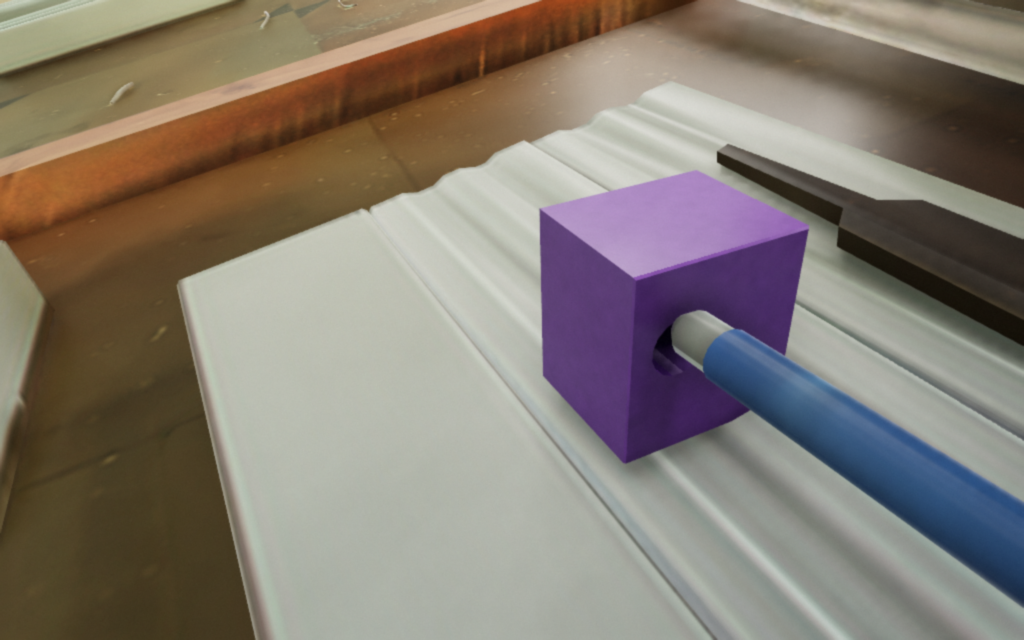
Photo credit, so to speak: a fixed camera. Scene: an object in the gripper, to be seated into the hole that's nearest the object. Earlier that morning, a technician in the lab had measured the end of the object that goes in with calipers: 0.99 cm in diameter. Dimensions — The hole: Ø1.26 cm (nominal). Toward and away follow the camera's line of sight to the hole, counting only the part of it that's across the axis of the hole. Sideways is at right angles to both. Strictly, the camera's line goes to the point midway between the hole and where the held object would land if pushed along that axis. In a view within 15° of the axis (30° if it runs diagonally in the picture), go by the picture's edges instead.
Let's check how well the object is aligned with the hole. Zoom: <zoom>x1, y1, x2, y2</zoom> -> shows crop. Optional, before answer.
<zoom>590, 170, 820, 400</zoom>
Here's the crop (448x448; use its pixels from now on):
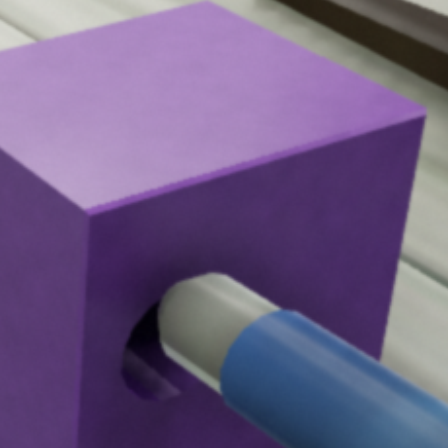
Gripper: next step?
Tilt the object's tail end 3° down in the image and 3° farther from the camera, pivoting on its leading end. Move the object 0.31 cm down in the image and 0.56 cm farther from the camera. Then guide it straight in.
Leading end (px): (180, 305)
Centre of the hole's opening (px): (176, 343)
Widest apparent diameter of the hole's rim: 133 px
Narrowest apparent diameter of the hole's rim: 85 px
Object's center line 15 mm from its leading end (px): (290, 378)
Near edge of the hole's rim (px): (141, 316)
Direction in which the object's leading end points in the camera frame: [-0.44, -0.40, 0.81]
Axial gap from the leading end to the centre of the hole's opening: 0.21 cm
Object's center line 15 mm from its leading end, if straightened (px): (290, 388)
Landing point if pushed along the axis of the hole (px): (166, 294)
